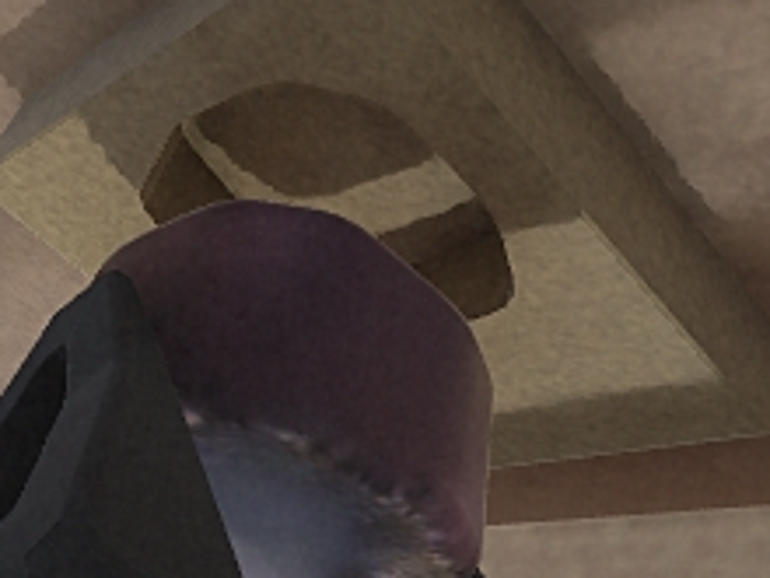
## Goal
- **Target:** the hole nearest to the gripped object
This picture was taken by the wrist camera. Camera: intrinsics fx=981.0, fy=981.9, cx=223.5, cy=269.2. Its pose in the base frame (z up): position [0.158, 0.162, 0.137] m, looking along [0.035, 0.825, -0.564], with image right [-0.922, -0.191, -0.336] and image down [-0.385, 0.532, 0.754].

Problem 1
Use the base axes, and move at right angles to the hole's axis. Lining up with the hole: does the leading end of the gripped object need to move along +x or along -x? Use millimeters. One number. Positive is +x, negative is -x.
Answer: 0.3
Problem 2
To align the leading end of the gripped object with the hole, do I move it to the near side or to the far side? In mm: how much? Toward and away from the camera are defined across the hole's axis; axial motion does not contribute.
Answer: far side, 0.6 mm
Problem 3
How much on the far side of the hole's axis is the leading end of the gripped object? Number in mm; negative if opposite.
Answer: -0.6
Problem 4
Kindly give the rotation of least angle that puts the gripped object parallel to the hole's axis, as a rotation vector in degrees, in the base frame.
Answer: [-2, 7, 0]
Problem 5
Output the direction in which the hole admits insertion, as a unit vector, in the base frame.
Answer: [0.00, 0.00, -1.00]
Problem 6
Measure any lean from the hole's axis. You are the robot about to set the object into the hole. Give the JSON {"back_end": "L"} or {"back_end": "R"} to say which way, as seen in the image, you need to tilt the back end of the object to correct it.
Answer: {"back_end": "L"}
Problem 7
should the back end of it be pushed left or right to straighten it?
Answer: left
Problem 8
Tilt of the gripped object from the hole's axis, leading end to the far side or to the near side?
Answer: far side
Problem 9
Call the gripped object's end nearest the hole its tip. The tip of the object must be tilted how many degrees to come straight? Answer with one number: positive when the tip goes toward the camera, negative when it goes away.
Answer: +2°
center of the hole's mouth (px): (316, 241)
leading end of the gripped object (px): (280, 337)
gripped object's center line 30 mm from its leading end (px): (243, 498)
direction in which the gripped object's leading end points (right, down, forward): [0.22, -0.77, 0.60]
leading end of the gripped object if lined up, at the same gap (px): (278, 339)
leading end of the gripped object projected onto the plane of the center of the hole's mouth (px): (318, 239)
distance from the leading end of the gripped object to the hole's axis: 0.6 mm
